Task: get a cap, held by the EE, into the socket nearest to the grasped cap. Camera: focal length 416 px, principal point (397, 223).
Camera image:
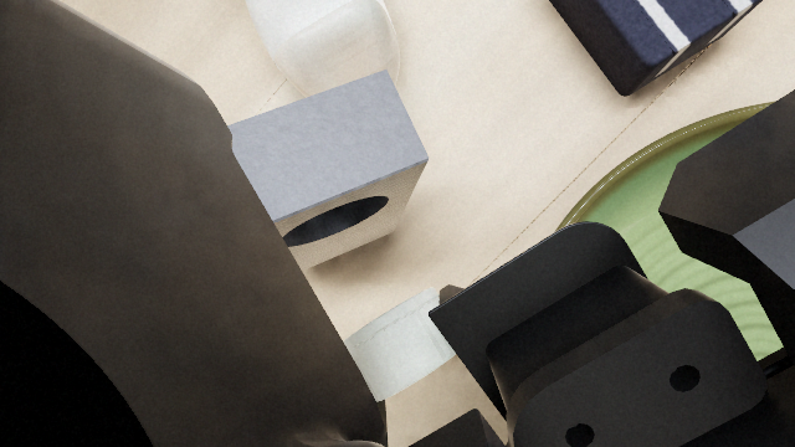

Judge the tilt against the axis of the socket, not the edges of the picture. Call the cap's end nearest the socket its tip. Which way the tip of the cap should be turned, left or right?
It should be turned to the right.

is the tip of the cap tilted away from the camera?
yes

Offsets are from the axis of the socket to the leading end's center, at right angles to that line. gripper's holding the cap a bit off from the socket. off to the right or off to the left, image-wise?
to the right
